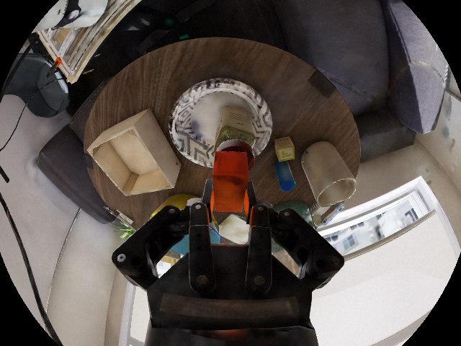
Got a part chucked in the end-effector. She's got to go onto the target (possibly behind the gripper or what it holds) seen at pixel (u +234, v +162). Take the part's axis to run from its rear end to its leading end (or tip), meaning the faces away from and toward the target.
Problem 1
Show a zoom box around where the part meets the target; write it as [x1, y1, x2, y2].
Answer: [170, 110, 270, 210]
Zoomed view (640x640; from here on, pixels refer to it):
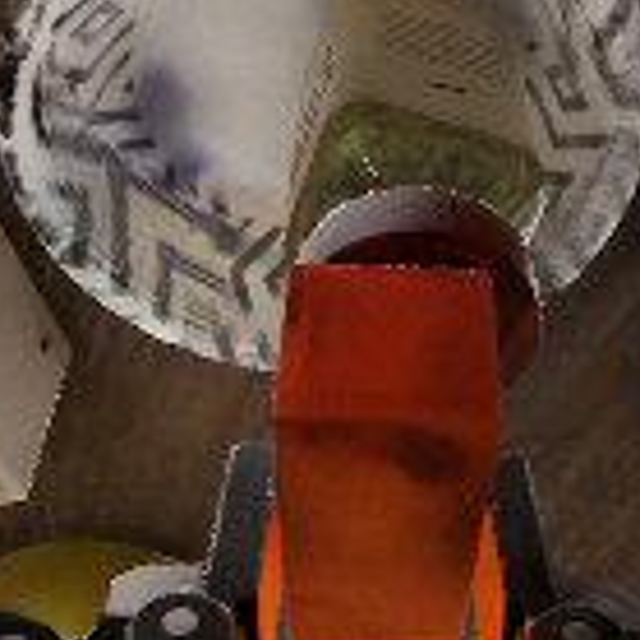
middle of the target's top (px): (415, 334)
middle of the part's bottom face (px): (382, 403)
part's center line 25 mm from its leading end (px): (379, 534)
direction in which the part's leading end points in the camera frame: [0.01, -0.75, 0.66]
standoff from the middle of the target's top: 0.017 m
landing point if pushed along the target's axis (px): (383, 334)
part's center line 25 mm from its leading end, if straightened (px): (381, 525)

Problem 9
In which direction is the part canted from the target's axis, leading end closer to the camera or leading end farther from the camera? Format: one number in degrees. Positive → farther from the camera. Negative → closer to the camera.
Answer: -5

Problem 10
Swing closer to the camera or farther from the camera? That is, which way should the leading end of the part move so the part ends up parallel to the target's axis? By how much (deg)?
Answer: farther, 5 degrees

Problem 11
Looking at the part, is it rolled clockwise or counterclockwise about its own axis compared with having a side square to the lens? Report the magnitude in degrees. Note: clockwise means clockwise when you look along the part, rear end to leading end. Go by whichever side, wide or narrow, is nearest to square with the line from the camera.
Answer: clockwise, 1 degree
